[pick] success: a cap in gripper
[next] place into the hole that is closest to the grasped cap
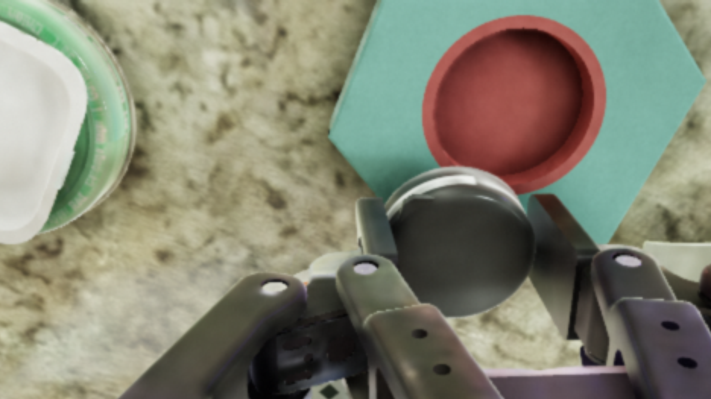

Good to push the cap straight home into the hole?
Not yet. Swing the cap's rear end 9° toward the top of the picture, pivoting on its leading end. Shift the cap 1.62 cm to the right and 3.15 cm toward the top of the picture. Then guide it straight in.
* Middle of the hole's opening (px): (513, 110)
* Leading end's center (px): (449, 231)
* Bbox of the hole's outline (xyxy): [434, 28, 594, 185]
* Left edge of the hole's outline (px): (433, 109)
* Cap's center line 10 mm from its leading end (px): (455, 251)
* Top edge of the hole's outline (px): (522, 28)
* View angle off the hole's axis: 19°
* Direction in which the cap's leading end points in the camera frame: [0.01, -0.51, 0.86]
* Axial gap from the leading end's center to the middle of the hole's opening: 0.92 cm
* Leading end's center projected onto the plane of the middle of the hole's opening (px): (444, 218)
